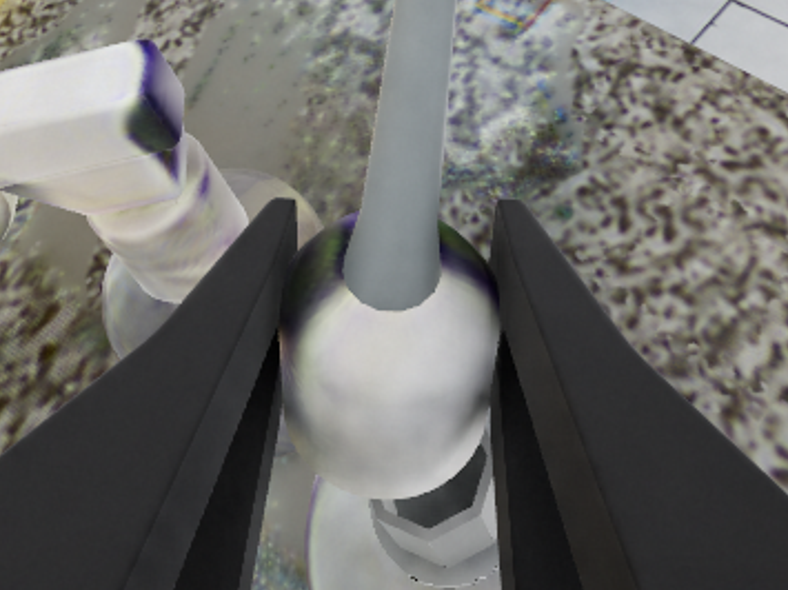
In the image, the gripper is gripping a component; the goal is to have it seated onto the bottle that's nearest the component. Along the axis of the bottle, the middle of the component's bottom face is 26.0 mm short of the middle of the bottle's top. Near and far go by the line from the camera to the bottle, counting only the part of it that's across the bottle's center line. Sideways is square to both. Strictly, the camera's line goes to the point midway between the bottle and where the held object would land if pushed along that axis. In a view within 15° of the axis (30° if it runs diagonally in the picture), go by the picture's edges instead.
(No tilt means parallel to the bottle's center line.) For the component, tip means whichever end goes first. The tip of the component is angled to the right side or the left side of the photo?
It is angled to the left side.

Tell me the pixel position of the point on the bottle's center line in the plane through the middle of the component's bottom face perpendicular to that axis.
(387, 389)

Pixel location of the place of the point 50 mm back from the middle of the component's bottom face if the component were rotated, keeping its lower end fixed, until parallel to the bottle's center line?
(256, 171)

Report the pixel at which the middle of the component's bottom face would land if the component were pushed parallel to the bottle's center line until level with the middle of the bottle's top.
(425, 461)

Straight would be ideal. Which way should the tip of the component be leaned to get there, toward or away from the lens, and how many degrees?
Away from the lens, 2°

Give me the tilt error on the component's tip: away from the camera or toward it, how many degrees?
Toward the camera, 2°

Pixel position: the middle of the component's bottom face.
(385, 392)

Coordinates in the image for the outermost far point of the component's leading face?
(338, 313)

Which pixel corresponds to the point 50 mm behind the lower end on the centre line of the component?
(402, 80)

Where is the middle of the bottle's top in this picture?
(427, 458)
